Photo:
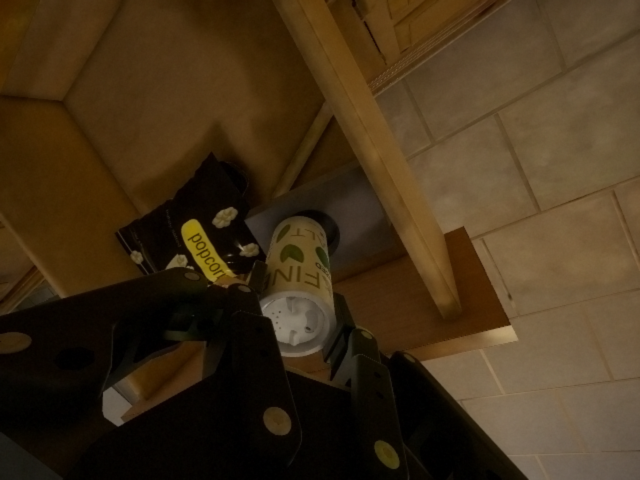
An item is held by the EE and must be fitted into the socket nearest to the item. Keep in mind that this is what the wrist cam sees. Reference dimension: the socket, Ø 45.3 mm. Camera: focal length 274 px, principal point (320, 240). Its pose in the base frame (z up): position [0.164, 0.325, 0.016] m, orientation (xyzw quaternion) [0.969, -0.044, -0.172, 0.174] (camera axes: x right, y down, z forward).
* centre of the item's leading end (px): (299, 239)
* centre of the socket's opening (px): (310, 237)
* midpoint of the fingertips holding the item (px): (293, 293)
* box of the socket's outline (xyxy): [280, 209, 339, 263]
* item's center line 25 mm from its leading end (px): (298, 256)
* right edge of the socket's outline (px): (340, 238)
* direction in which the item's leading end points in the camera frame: [-0.03, -0.44, 0.90]
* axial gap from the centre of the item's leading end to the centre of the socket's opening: 1 mm
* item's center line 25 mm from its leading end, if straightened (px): (299, 255)
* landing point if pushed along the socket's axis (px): (299, 239)

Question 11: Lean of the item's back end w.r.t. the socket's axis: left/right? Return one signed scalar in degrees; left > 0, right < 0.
1

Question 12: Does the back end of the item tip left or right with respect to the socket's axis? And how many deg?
1° left

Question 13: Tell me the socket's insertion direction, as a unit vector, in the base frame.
[-0.35, 0.12, -0.93]

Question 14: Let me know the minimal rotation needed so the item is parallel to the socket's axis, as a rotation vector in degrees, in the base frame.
[0, 1, 0]

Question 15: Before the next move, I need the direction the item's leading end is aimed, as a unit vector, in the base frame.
[-0.33, 0.12, -0.94]

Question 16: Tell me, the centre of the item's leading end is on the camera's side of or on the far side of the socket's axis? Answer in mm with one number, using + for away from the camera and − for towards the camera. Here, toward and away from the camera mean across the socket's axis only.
1

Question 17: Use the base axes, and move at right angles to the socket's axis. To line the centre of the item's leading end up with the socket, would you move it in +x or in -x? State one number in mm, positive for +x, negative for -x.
8
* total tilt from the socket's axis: 1°
